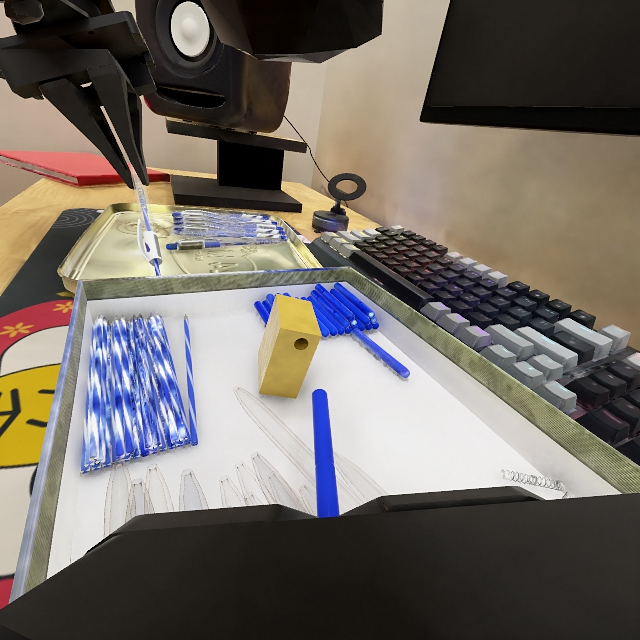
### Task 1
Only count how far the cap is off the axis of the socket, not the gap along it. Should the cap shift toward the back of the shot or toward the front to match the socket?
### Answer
Toward the front

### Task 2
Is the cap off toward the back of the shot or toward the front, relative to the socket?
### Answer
Toward the back

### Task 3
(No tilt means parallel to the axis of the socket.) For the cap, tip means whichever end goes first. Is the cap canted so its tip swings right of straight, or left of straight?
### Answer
Right

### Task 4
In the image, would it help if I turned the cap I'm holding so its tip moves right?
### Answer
No

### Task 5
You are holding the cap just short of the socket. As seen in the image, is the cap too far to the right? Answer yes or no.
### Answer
Yes

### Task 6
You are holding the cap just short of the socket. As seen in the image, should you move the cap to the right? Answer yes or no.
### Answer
No

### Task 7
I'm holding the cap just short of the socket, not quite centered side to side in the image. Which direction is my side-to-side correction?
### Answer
Leftward.
